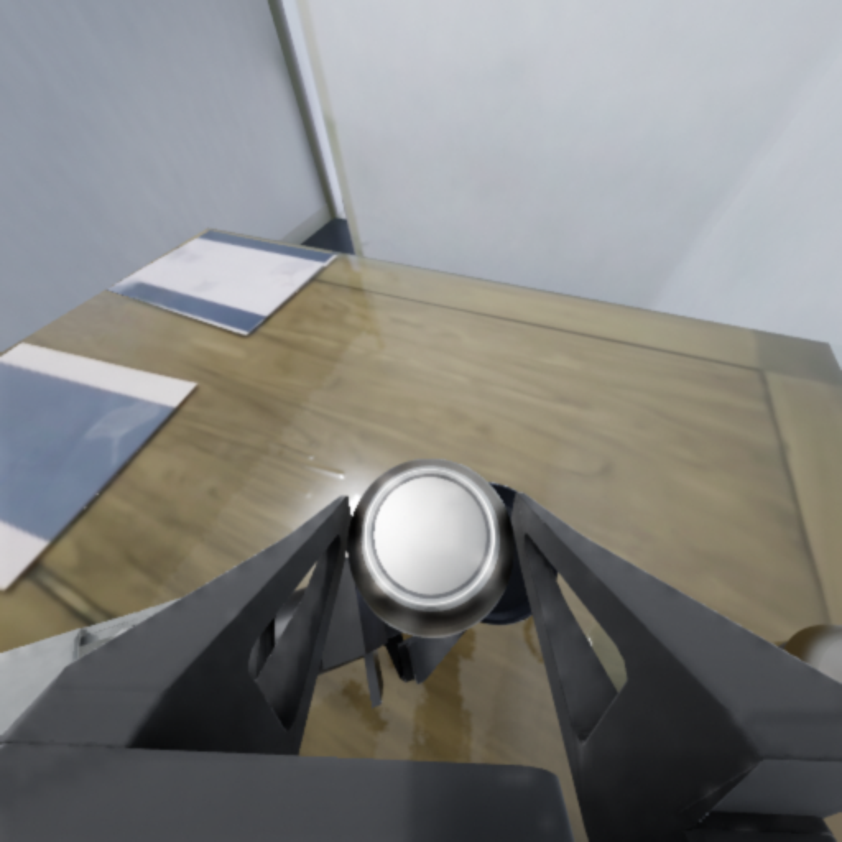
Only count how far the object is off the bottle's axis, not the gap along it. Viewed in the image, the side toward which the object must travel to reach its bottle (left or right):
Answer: Right
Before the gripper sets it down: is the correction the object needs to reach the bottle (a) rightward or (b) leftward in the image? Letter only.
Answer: a
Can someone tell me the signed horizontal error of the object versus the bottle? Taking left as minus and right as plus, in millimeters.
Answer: -26.1 mm
